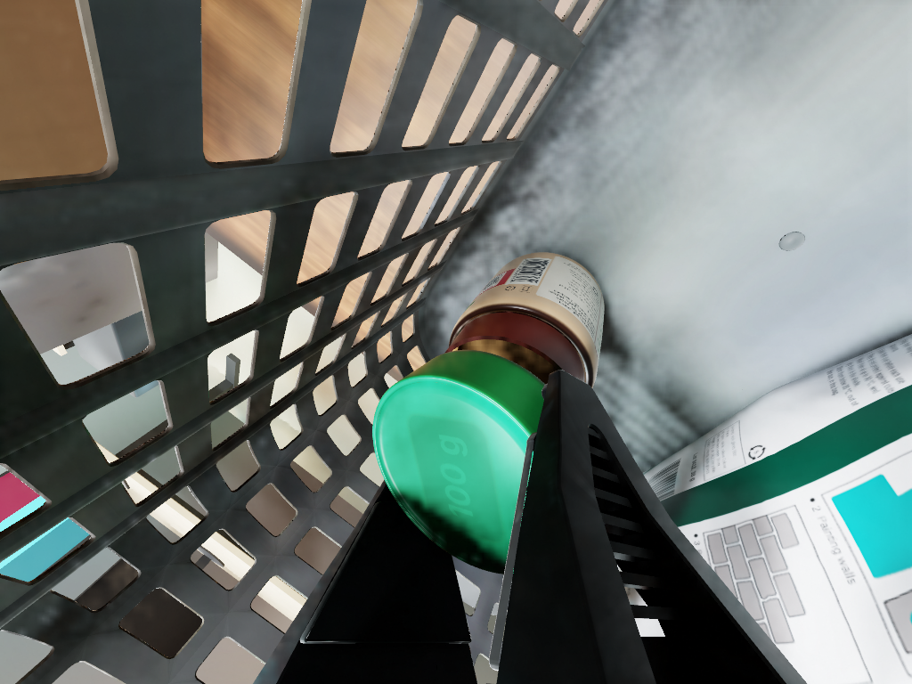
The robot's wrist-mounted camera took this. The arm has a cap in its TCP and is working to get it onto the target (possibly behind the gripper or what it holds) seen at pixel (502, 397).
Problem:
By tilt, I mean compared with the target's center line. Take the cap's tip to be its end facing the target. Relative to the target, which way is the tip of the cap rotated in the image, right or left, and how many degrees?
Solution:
Right, 12 degrees

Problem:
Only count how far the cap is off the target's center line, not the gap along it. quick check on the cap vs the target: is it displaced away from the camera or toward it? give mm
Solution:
toward the camera, 2.8 mm

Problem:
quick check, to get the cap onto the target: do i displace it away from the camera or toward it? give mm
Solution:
away from the camera, 2.8 mm

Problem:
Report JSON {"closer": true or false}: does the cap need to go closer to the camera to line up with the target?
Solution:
{"closer": false}

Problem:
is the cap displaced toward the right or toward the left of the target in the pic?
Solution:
toward the right

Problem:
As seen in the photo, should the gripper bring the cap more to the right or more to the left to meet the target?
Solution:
It should bring it more to the left.

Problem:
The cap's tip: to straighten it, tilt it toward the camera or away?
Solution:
Toward, by 10°.

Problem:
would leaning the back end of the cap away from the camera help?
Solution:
yes

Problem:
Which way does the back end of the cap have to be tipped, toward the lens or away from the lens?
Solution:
Away from the lens
